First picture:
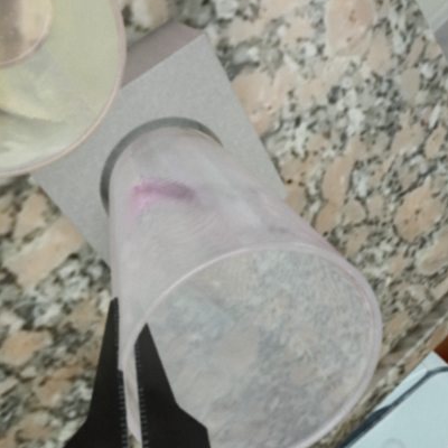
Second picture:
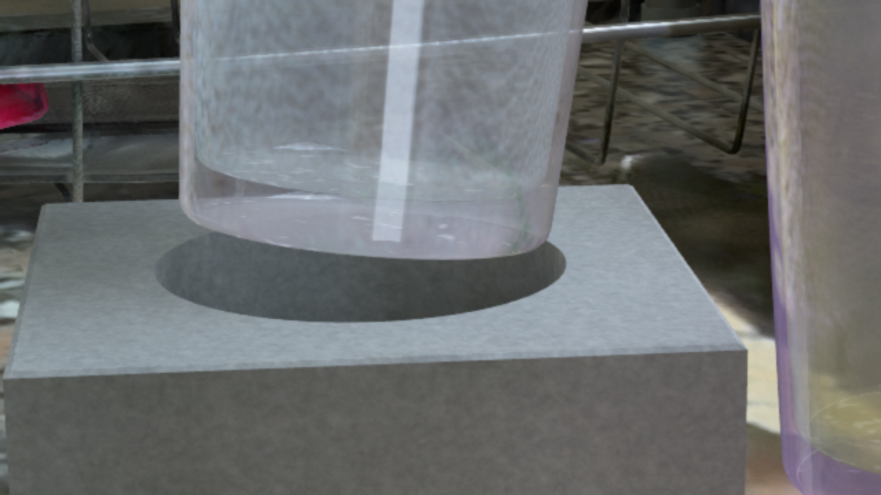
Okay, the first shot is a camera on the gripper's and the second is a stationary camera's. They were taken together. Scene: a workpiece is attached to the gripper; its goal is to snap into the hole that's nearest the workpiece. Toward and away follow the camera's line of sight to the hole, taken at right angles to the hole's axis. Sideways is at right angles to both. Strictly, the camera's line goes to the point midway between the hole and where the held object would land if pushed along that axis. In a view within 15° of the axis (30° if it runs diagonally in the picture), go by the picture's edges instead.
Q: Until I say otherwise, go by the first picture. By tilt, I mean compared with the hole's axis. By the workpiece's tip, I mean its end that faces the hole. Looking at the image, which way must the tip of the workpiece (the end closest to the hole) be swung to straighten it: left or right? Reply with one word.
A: left
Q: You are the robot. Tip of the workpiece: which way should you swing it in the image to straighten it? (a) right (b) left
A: b
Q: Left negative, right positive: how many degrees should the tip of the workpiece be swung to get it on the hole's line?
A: -5°
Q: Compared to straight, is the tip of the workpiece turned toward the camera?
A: No
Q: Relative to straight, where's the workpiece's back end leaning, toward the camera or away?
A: It's leaning toward the camera.
